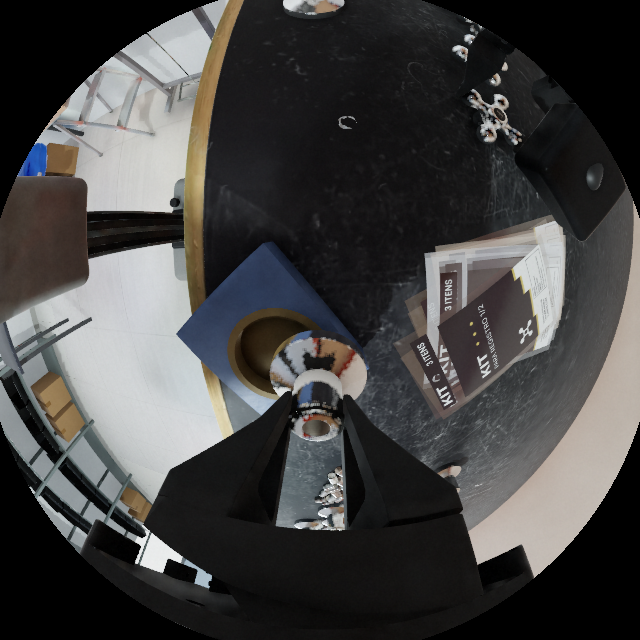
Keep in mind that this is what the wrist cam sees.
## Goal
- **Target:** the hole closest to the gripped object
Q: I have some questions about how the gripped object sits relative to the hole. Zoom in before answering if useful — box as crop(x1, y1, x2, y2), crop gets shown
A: crop(160, 300, 430, 570)
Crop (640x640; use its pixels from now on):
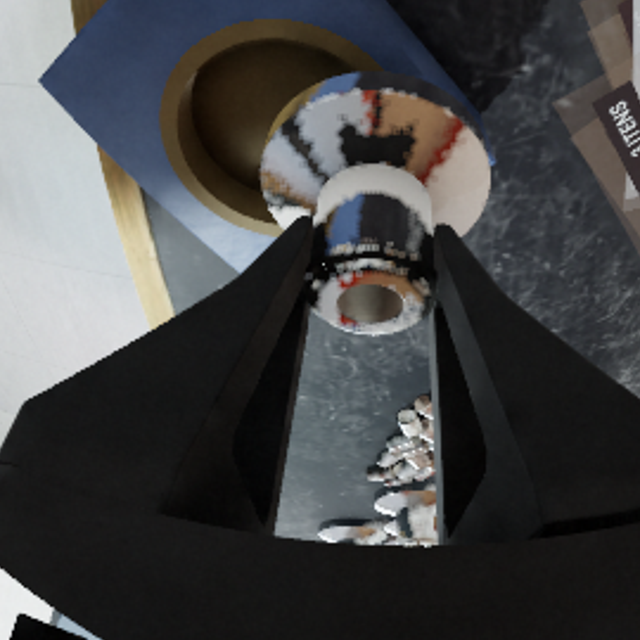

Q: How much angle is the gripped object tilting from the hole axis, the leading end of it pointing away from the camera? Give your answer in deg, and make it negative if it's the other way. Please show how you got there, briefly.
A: If it were straight, the gripped object would be seen about 34° from end-on
It's seen about 39° from end-on
Its rear end leans 39 - 34 = 5° away from the camera, so its leading end points towards the camera
Final answer: -5

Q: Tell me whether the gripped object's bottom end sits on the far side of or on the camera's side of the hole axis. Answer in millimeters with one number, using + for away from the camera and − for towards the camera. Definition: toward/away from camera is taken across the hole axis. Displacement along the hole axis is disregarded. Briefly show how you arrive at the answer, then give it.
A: Leading end at (375, 169), hole at (280, 141)
Gap along the axis ≈ 17.8 mm
Pushed straight in, it lands at (375, 134)
Its miss has a component of 21.7 px towards the camera
Scale that way ≈ 3.02 px/mm
Offset = 21.7 / 3.02 = 7.2 mm
Final answer: -7.2
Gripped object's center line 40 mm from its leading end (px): (370, 293)
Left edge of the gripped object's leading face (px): (265, 151)
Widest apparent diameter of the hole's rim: 216 px
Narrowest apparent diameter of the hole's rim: 183 px
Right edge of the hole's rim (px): (388, 157)
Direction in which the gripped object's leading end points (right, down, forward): [0.02, -0.44, 0.90]
